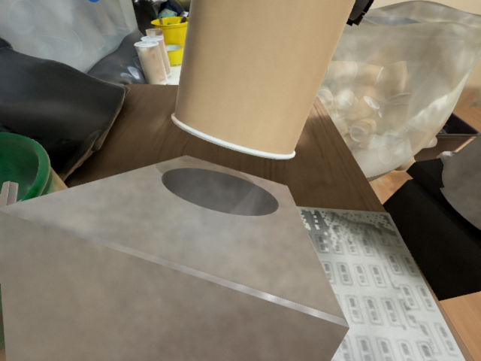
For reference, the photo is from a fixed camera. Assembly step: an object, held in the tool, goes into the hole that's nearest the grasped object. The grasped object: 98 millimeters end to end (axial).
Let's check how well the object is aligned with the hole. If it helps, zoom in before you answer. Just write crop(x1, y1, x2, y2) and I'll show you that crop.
crop(90, 0, 380, 290)
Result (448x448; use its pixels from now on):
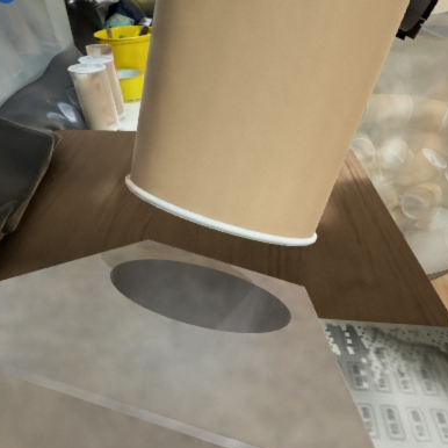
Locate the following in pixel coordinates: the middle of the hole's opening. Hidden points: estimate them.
(205, 288)
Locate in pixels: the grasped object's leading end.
(224, 209)
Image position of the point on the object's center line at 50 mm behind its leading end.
(274, 40)
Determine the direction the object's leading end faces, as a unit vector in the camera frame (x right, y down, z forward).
[-0.30, 0.88, 0.38]
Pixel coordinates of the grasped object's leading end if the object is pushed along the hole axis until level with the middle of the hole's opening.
(203, 288)
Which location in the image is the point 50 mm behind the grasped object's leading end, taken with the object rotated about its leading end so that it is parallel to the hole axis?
(267, 47)
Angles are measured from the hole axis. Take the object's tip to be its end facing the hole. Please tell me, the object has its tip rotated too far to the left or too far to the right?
Too far to the left.
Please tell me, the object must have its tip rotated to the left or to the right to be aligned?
To the right.
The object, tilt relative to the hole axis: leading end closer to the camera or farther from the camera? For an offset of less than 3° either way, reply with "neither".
Farther
